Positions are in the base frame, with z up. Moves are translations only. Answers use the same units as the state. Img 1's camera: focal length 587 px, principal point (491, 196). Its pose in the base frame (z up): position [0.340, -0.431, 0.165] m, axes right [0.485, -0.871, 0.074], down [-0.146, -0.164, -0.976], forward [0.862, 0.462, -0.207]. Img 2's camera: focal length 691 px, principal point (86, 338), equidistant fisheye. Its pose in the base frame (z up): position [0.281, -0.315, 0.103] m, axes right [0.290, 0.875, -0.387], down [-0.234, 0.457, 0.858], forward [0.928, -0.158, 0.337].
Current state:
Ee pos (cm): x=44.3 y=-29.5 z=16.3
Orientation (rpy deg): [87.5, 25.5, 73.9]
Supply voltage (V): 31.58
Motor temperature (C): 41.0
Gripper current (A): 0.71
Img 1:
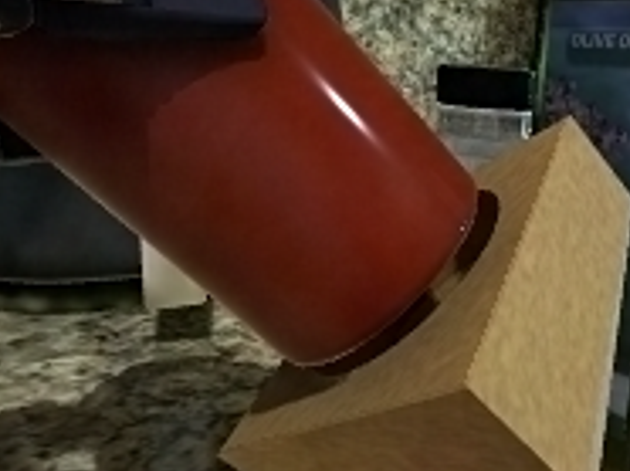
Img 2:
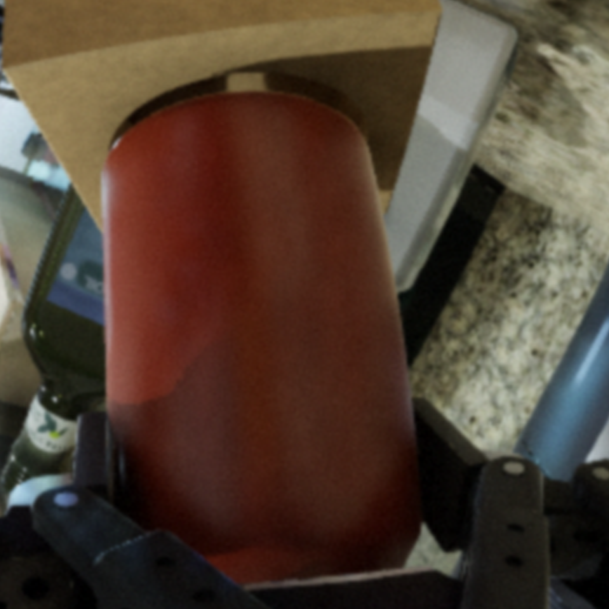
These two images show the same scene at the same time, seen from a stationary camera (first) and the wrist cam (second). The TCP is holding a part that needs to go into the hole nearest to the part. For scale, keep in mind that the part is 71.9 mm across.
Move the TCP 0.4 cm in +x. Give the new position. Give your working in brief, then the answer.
Now at x=44.3 y=-29.5 z=16.3
Move by x=0.4 y=0.0 z=0.0
x: 44.3 + 0.4 = 44.7
y: -29.5 + 0.0 = -29.5
z: 16.3 + 0.0 = 16.3
Final answer: x=44.7 y=-29.5 z=16.3
